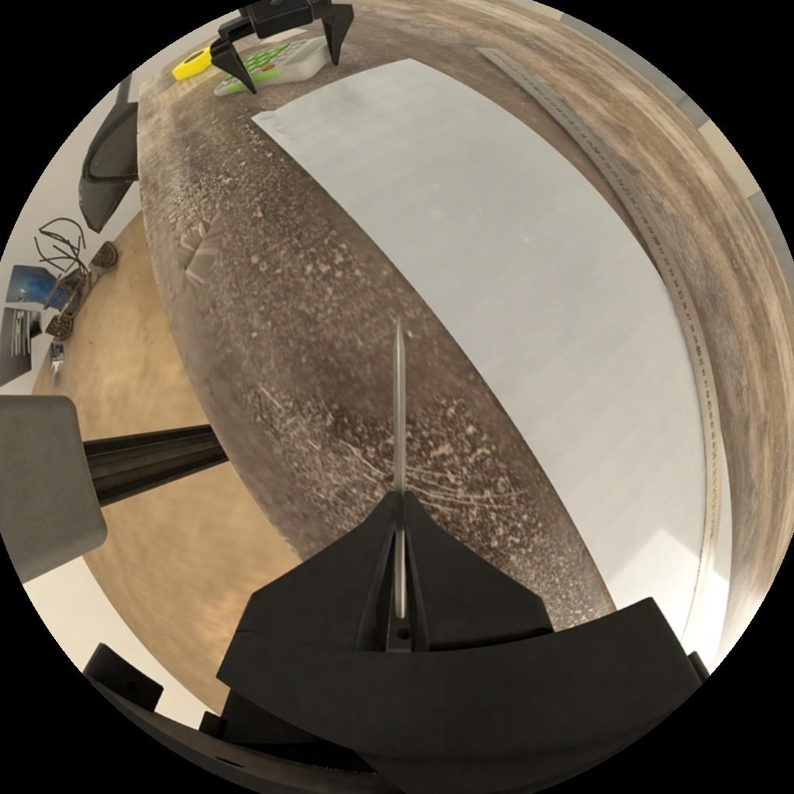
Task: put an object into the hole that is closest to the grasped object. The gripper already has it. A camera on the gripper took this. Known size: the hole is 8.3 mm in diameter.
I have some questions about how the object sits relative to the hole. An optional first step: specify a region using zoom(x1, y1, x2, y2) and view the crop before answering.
zoom(360, 560, 460, 660)
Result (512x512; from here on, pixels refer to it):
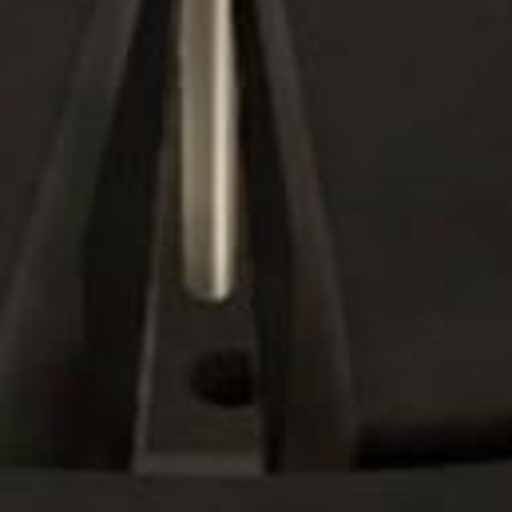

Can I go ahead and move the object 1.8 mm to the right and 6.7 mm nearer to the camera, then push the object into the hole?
Yes. It's already straight, so go ahead.
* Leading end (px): (209, 288)
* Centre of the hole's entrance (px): (232, 377)
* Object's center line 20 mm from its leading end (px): (209, 131)
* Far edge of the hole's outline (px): (231, 348)
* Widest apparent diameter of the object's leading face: 49 px
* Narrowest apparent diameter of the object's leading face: 31 px
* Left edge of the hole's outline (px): (186, 378)
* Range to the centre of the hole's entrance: 14.9 cm
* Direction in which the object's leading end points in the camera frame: [0.01, 1.00, 0.01]
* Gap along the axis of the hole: 6.0 mm
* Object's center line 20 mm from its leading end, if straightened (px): (204, 130)
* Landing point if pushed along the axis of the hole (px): (211, 330)
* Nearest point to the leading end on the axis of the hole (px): (231, 335)
